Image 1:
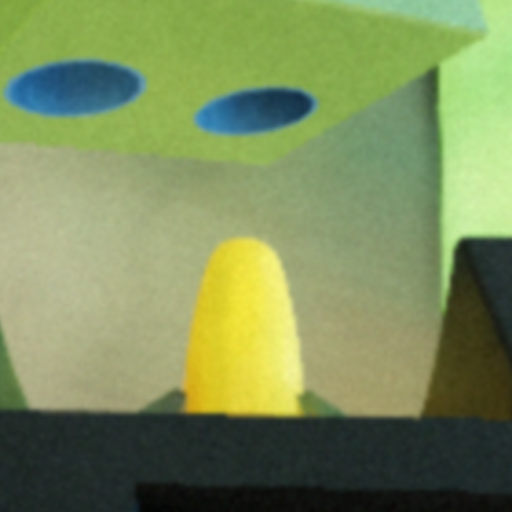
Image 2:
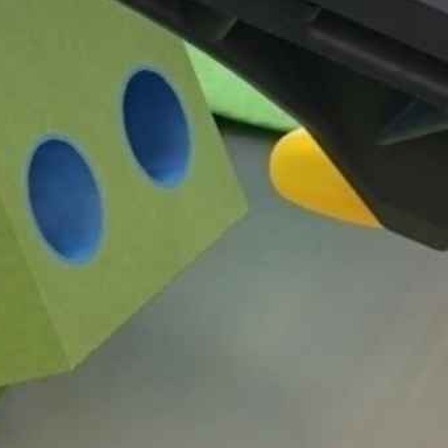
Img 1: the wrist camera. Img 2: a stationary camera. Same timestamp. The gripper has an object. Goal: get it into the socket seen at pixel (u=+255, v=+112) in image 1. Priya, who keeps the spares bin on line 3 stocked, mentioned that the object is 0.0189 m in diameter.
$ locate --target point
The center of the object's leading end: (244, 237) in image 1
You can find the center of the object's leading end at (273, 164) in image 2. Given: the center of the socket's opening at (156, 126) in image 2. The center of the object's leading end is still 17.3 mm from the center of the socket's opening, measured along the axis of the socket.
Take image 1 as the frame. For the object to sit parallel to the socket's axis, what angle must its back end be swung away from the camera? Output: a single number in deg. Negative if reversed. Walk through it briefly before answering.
If it were straight, the object would be seen about 77° from end-on
It's seen about 91° from end-on
Its back end leans 91 - 77 = 14° further from the camera, so its leading end points nearer to the camera
=> -14
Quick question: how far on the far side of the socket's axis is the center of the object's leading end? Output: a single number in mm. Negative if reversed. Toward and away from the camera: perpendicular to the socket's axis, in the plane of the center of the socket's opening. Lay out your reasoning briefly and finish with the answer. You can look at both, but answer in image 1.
Image 1: leading end at (244, 237), socket at (255, 112)
Image 2: leading end at (273, 164), socket at (156, 126)
Let g be the gap along the axis, d the offset away from image 1's camera, and s the offset to the right in image 1
s ≈ -5.1 mm
In image 1 it looks 20.1 mm out along the axis: 0.94 g + 0.35 d + 0.01 s = 20.1
In image 2 it looks 11.1 mm across the axis (down is positive): 0.65 d - 0.76 s = 11.1
Solving: g = 17.3 mm, d = 11.1 mm
=> 11.1
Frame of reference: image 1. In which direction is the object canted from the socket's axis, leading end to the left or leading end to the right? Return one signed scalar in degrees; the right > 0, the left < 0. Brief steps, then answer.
Leading end at (244, 237)
20 mm back along its center line: (243, 371)
If it were straight, that would be at (263, 370)
The difference has a component of 20.7 px to the left
At about 6.29 px/mm, that's 20.7 / 6.29 = 3.3 mm
Its back end leans asin(3.3 / 20) = 9° that way, so its leading end points to the right
=> 9
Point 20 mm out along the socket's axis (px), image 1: (275, 234)
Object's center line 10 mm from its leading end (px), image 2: (328, 168)
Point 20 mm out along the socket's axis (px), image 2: (255, 101)
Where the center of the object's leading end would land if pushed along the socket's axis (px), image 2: (188, 185)
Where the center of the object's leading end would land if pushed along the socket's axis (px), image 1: (230, 138)
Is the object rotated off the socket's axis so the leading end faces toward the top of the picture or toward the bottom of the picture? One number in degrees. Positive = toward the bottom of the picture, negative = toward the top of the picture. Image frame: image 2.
-16
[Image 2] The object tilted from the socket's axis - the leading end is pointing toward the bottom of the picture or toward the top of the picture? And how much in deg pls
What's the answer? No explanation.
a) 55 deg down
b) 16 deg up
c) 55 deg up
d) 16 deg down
b
